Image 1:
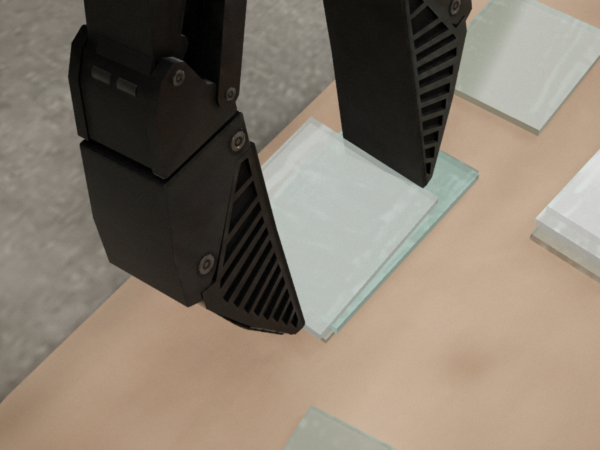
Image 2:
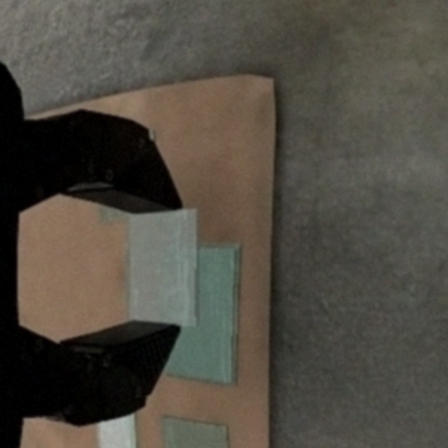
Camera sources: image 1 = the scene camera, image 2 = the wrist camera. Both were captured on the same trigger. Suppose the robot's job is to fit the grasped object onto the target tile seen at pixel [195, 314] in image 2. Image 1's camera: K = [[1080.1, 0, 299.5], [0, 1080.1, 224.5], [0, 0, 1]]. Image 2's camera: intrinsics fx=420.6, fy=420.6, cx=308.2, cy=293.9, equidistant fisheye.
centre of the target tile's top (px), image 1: (352, 209)
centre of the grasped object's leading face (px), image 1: (314, 224)
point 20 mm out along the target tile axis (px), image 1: (353, 168)
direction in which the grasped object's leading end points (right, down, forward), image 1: [-0.05, 0.55, 0.84]
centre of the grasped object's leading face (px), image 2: (162, 267)
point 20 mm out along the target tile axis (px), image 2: (175, 318)
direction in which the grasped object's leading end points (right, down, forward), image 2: [0.31, -0.06, 0.95]
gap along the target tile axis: 24.6 mm
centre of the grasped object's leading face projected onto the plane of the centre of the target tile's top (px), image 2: (187, 267)
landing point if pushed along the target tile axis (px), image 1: (315, 274)
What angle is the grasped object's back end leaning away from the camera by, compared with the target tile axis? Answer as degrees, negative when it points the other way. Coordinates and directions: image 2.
4
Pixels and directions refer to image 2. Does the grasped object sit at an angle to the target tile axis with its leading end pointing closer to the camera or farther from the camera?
closer
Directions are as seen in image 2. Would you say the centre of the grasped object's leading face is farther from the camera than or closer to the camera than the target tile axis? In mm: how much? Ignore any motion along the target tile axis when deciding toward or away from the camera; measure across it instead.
farther, 1.9 mm
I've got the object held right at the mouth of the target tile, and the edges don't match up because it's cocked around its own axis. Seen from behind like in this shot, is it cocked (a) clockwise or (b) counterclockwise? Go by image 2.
b
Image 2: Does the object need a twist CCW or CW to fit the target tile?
It needs a 2° twist CW.
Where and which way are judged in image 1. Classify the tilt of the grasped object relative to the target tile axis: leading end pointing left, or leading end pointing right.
left
